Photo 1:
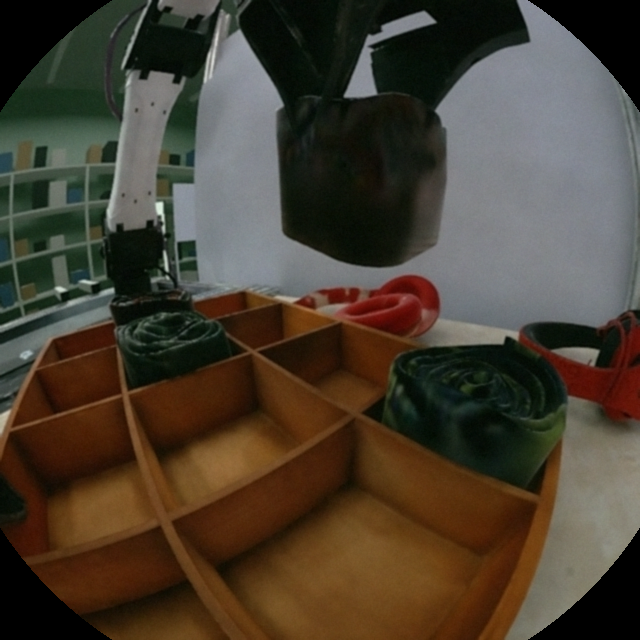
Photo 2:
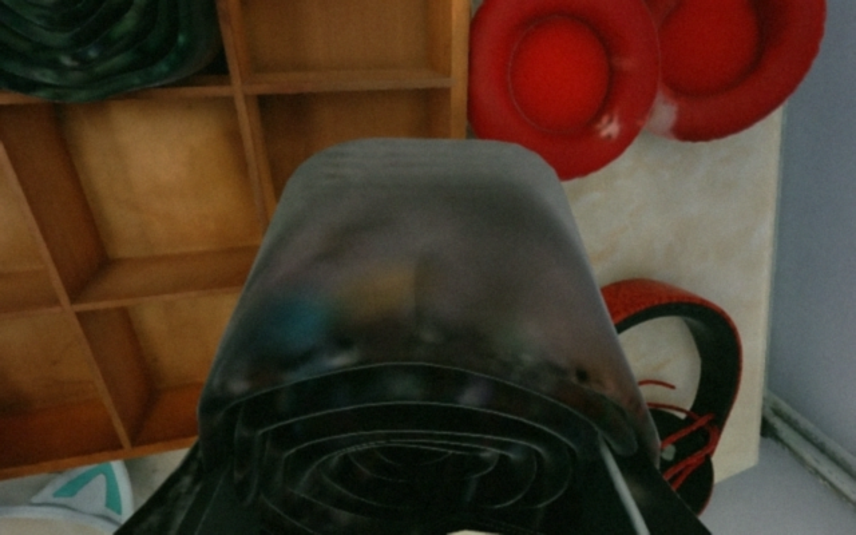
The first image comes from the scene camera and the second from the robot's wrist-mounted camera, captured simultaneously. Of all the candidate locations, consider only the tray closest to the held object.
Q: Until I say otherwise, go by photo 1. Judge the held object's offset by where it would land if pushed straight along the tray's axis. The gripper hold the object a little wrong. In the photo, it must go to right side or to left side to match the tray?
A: Left side
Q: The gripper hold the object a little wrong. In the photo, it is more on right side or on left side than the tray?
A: Right side
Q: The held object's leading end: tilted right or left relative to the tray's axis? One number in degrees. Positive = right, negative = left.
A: -4
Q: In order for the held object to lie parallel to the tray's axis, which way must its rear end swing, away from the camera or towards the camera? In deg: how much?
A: 20° away
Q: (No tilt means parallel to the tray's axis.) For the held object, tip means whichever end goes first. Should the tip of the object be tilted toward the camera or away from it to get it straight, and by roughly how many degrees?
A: Toward the camera, 20°
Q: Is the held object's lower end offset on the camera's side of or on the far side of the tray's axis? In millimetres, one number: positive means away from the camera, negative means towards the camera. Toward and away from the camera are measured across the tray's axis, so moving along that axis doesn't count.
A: 8.5
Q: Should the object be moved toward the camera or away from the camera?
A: toward the camera
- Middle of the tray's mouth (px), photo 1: (346, 352)
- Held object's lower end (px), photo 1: (360, 229)
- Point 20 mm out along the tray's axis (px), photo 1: (347, 322)
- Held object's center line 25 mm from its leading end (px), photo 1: (364, 188)
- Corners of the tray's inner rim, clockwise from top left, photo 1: (255, 351), (342, 321), (432, 351), (353, 411)
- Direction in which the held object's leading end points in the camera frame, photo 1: [-0.02, 0.77, 0.64]
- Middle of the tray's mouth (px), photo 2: (360, 189)
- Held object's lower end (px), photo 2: (422, 260)
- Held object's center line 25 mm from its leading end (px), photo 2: (422, 324)
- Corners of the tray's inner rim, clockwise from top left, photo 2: (243, 94), (451, 86), (449, 261), (277, 282)
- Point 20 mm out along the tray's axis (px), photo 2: (365, 204)
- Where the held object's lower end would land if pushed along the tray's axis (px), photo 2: (384, 186)
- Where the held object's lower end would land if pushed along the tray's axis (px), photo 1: (356, 347)
